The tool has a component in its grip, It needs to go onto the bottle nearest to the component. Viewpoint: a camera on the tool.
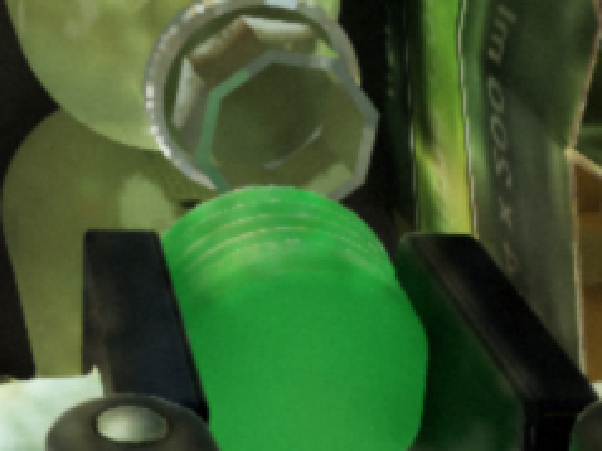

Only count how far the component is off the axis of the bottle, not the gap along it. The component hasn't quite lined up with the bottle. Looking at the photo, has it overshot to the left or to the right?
It has overshot to the left.
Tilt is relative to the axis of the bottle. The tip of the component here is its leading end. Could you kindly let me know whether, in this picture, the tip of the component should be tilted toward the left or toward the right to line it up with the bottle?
The tip should be tilted toward the left.
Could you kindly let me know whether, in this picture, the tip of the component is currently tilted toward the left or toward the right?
The tip is tilted toward the right.
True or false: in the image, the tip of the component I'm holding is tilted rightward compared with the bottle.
True
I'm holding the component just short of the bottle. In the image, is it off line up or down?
down
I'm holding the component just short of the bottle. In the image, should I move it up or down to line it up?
up
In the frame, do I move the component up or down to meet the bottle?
up
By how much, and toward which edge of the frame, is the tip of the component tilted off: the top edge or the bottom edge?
3° toward the top edge
